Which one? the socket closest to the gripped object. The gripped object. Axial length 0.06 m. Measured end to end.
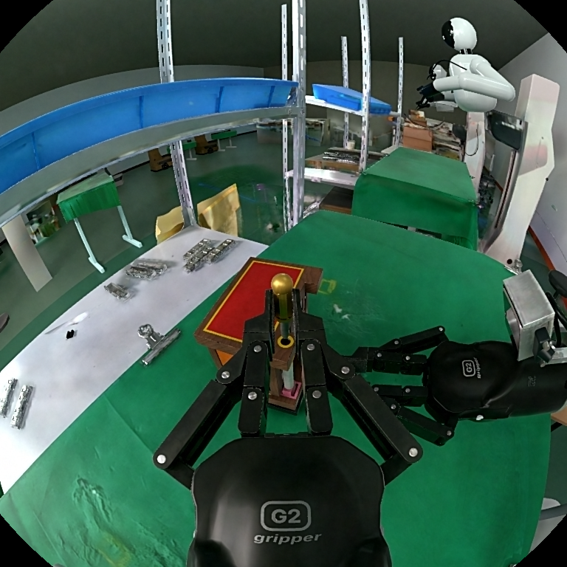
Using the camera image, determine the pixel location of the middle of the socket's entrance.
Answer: (285, 341)

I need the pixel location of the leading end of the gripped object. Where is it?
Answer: (285, 337)

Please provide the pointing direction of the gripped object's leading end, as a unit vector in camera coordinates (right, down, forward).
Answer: [0.04, 0.78, 0.63]

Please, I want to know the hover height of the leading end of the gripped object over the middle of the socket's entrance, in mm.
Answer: 9.8 mm

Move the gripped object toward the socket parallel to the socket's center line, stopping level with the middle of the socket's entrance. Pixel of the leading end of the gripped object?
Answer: (285, 344)

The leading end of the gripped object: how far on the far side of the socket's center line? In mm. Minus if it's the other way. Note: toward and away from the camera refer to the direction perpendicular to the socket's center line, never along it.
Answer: -3.2

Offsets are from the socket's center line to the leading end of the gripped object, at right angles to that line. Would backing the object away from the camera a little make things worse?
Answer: No

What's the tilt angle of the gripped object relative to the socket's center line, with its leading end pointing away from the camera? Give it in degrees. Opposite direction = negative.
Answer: -1

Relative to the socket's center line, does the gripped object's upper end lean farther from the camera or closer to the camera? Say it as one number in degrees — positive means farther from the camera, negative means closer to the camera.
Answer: 1

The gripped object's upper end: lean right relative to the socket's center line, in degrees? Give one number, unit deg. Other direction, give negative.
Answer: 0

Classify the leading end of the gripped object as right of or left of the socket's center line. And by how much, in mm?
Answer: 0.0 mm

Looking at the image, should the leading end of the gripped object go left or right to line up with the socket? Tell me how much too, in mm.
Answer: 0.0 mm
